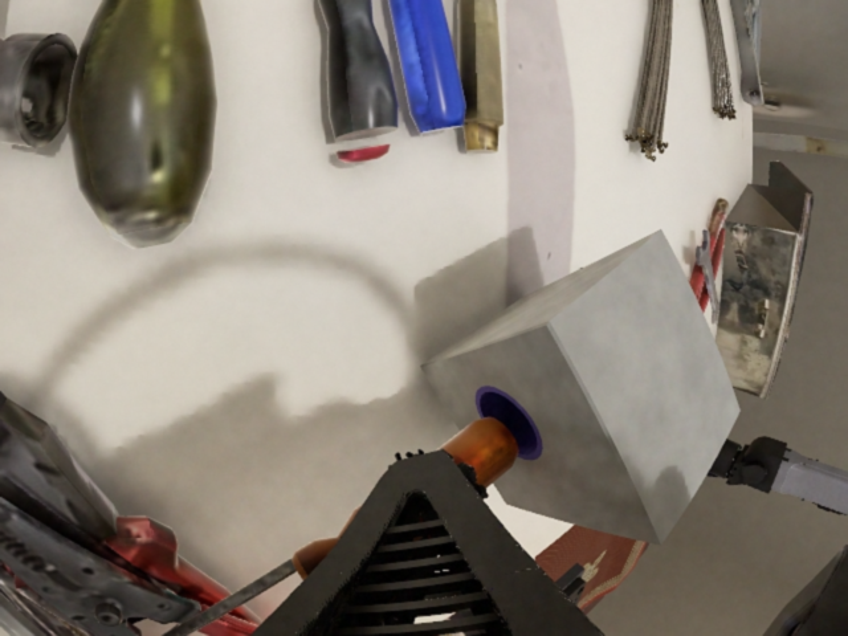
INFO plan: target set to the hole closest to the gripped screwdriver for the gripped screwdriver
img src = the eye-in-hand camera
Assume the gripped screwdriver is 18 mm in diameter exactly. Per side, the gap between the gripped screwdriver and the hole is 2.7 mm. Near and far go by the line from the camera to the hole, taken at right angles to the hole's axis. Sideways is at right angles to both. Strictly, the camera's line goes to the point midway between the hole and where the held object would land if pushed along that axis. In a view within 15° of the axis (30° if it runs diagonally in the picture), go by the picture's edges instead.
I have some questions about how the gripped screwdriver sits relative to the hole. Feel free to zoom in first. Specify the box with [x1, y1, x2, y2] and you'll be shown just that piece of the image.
[420, 340, 570, 490]
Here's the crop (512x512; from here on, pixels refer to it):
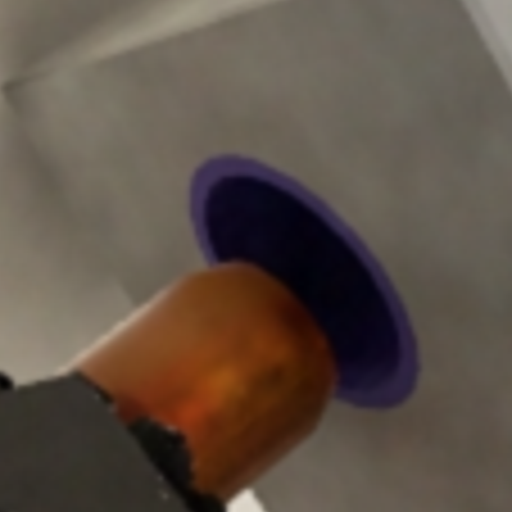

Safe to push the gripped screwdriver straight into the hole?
Yes. It's lined up and straight, so slide it straight in.
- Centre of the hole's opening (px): (298, 286)
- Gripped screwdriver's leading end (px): (278, 328)
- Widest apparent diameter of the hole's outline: 266 px
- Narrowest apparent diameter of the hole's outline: 121 px
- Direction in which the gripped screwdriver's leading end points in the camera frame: [0.78, -0.48, 0.40]
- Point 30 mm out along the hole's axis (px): (23, 505)
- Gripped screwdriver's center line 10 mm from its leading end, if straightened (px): (192, 399)
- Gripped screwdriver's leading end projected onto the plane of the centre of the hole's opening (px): (303, 307)
